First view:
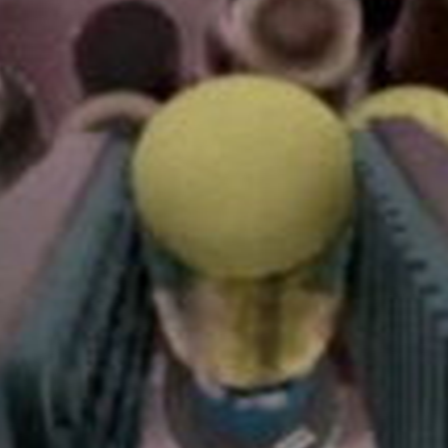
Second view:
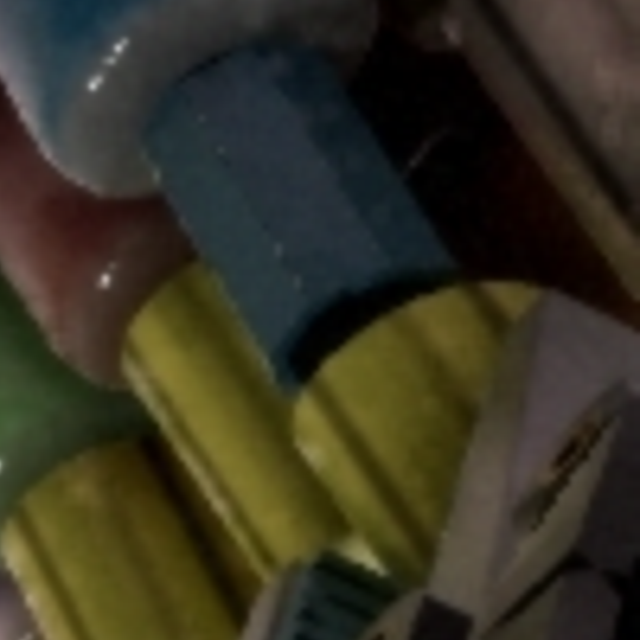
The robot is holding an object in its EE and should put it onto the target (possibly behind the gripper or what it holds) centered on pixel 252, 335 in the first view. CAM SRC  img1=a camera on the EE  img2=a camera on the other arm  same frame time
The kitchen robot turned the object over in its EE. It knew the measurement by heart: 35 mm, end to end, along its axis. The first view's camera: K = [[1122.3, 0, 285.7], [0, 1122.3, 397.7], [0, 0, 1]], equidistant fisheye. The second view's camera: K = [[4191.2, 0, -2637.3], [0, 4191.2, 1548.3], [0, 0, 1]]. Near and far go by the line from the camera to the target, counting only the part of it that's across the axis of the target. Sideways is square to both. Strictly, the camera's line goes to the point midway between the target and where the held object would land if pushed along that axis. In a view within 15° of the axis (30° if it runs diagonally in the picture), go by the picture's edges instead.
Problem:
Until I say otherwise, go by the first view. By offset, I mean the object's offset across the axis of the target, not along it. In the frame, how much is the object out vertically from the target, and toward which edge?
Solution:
2.7 mm, toward the top edge
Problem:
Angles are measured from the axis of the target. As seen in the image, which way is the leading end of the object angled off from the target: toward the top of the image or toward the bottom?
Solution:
bottom
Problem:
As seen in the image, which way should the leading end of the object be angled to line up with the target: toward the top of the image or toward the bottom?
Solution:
top
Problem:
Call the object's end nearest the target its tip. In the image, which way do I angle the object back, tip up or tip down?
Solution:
Tip up
